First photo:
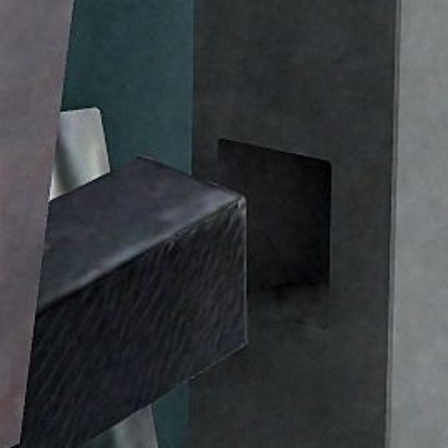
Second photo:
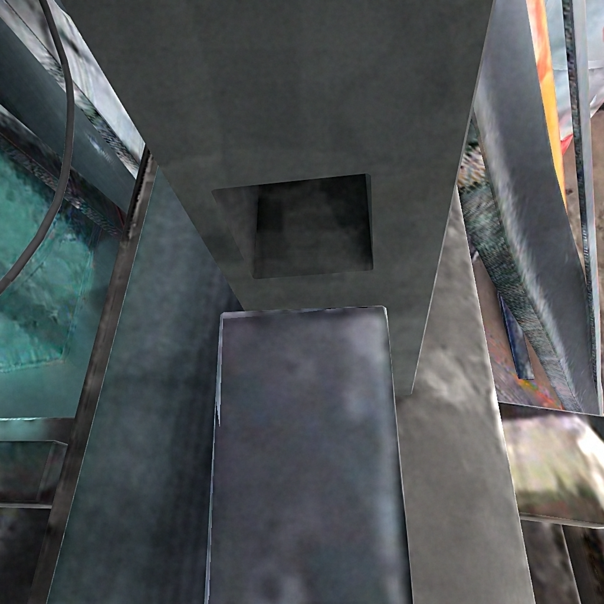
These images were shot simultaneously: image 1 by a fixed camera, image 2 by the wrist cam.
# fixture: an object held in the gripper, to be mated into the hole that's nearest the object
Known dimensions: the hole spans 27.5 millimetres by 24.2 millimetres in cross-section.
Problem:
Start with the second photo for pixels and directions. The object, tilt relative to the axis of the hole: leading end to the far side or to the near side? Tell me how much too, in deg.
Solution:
near side, 13°
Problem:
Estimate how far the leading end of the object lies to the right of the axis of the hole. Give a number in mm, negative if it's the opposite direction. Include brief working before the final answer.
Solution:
Leading end at (301, 326), hole at (302, 235)
Gap along the axis ≈ 17.7 mm
Pushed straight in, it lands at (301, 232)
Its miss has a component of 0.6 px left
Scale that way ≈ 5.76 px/mm
Offset = 0.6 / 5.76 = 0.1 mm
Final answer: -0.1
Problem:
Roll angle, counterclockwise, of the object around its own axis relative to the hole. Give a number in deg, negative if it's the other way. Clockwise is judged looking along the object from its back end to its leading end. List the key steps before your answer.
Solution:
Across its leading end, its midline runs from (232, 327) to (370, 325)
Matched to the hole, that would run from (235, 329) to (371, 323)
So it's rolled about 10° clockwise
Final answer: -10
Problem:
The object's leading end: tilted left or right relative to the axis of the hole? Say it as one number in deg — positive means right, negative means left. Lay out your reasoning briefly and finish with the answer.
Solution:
Leading end at (301, 326)
30 mm back along its center line: (305, 537)
If it were straight, that would be at (302, 543)
The difference has a component of 3.2 px right
At about 7.53 px/mm, that's 3.2 / 7.53 = 0.4 mm
Its back end leans asin(0.4 / 30) = 1° that way, so its leading end points left
Final answer: -1
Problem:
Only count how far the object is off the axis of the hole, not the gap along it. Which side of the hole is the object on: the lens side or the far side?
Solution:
the lens side
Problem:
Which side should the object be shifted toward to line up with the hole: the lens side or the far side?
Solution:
the far side
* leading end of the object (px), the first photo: (197, 248)
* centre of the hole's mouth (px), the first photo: (272, 233)
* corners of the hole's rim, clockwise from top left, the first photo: (217, 137), (331, 161), (328, 330), (215, 303)
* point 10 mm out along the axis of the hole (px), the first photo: (230, 244)
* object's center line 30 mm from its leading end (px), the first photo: (61, 323)
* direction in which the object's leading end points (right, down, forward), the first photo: [0.62, -0.37, 0.69]
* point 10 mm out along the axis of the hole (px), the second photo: (302, 285)
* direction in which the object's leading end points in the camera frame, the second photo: [-0.02, -0.97, 0.25]
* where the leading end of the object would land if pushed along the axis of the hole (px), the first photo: (272, 229)
